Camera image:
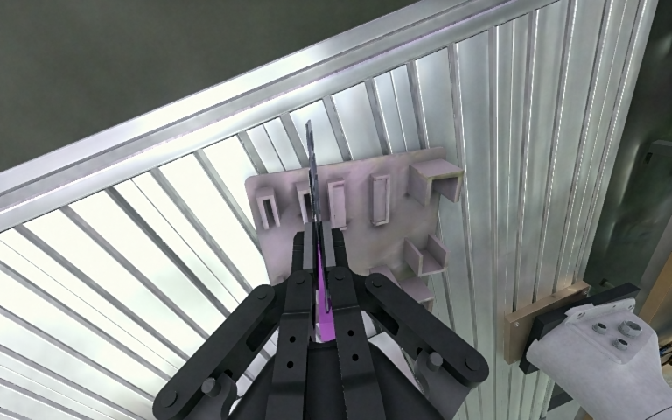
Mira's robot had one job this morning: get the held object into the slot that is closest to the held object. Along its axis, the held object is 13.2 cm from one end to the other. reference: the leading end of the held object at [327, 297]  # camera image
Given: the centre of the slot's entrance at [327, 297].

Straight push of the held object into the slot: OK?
Not yet. Swing the held object's rear end 5 degrees towards the camera, pivoting on its leading end. Move the held object 6 mm away from the camera. Then slide it straight in.
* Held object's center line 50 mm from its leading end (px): [321, 243]
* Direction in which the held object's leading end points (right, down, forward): [0.07, 0.91, 0.42]
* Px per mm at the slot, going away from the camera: 0.9
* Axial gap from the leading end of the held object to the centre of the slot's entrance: 8 mm
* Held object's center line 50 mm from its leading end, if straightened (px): [321, 246]
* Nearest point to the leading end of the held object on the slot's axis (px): [326, 291]
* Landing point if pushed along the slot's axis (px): [328, 303]
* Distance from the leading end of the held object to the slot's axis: 6 mm
